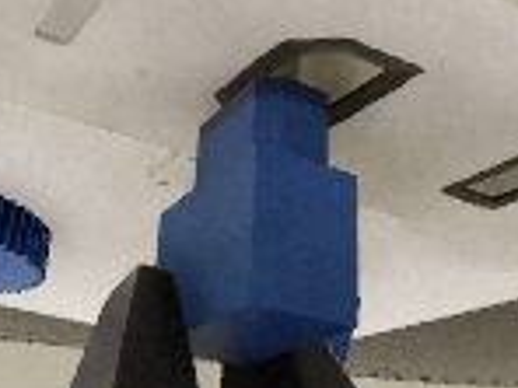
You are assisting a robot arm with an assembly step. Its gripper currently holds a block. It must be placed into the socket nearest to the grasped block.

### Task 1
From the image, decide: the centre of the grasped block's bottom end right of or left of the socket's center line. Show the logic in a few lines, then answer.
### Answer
Leading end at x=256, y=114, socket at x=305, y=91
Gap along the axis ≈ 2.1 mm
Pushed straight in, it lands at x=257, y=98
Its miss has a component of 47.3 px left
Scale that way ≈ 8.92 px/mm
Offset = 47.3 / 8.92 = 5.3 mm
Answer: left
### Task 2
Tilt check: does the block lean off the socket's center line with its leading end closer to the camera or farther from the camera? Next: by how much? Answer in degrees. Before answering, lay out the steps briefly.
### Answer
Leading end at x=256, y=114
20 mm back along its center line: x=248, y=283
If it were straight, that would be at x=243, y=286
The difference has a component of 3.0 px closer to the camera
At about 2.55 px/mm, that's 3.0 / 2.55 = 1.2 mm
Its rear end leans asin(1.2 / 20) = 3° that way, so its leading end points farther from the camera
Answer: farther, 3°
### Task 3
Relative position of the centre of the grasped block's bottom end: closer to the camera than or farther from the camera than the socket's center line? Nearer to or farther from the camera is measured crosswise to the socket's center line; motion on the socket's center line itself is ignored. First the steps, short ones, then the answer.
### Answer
Leading end at x=256, y=114, socket at x=305, y=91
Gap along the axis ≈ 2.1 mm
Pushed straight in, it lands at x=257, y=98
Its miss has a component of 10.3 px farther from the camera
Scale that way ≈ 4.32 px/mm
Offset = 10.3 / 4.32 = 2.4 mm
Answer: farther
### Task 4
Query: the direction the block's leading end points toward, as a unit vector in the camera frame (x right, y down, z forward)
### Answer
[0.03, -0.91, 0.40]
